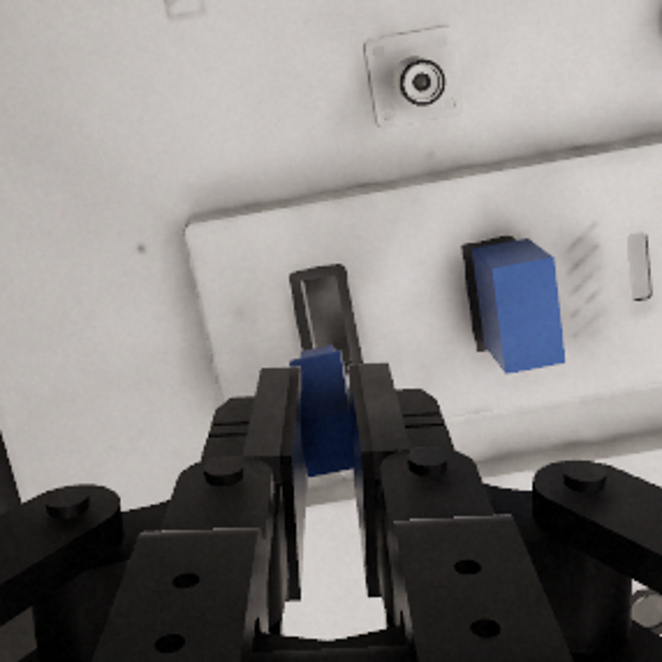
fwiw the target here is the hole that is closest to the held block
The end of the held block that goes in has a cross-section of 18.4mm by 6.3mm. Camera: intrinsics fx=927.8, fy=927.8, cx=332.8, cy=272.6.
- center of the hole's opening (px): (326, 323)
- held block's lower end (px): (326, 394)
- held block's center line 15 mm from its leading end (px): (327, 420)
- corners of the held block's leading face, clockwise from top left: (300, 351), (333, 344), (352, 436), (320, 442)
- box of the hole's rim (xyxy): [299, 274, 352, 370]
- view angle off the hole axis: 18.3°
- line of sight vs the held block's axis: 17.6°
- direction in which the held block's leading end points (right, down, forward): [-0.02, -0.18, 0.98]
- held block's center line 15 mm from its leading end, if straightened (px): (327, 427)
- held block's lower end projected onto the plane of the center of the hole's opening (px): (325, 362)

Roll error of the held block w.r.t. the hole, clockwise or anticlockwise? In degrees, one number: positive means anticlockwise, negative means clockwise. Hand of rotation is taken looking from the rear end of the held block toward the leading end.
+1.8

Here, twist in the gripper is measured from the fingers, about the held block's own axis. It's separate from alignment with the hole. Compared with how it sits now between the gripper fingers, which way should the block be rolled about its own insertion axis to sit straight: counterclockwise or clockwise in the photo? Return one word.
clockwise

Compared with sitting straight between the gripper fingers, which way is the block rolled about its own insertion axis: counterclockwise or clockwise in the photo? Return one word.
counterclockwise

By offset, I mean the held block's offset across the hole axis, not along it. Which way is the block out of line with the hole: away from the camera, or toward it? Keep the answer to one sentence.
It is out of line away from the camera.

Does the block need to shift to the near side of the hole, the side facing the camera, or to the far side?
near

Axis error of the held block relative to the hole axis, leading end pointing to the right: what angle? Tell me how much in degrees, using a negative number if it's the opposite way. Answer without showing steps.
-0.3

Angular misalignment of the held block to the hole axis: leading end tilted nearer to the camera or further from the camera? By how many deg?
further, 5.1°

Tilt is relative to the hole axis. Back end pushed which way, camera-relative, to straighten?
Away from the camera.
